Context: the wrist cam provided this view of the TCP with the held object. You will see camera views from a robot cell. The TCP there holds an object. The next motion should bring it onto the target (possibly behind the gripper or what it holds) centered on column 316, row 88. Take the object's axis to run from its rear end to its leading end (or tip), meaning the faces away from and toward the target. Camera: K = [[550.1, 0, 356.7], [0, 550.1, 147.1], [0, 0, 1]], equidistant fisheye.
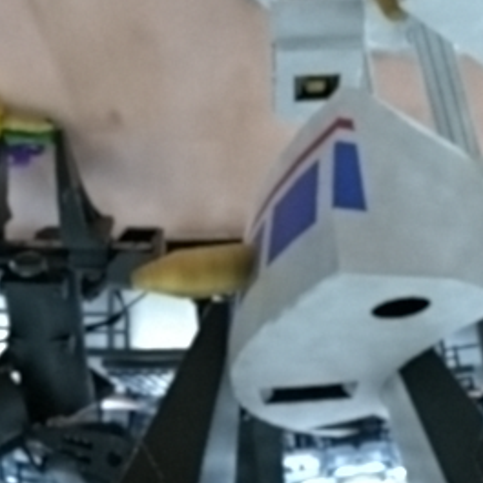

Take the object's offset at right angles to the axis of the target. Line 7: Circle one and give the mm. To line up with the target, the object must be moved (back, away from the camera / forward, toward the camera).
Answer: Back, away from the camera, 1.9 mm

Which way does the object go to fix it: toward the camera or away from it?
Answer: Away from the camera, 1.9 mm.

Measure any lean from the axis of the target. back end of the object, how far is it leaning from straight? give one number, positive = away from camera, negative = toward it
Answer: -9.3°

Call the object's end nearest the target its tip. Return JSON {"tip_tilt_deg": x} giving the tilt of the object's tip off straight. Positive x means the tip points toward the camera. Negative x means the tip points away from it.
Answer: {"tip_tilt_deg": -9.3}
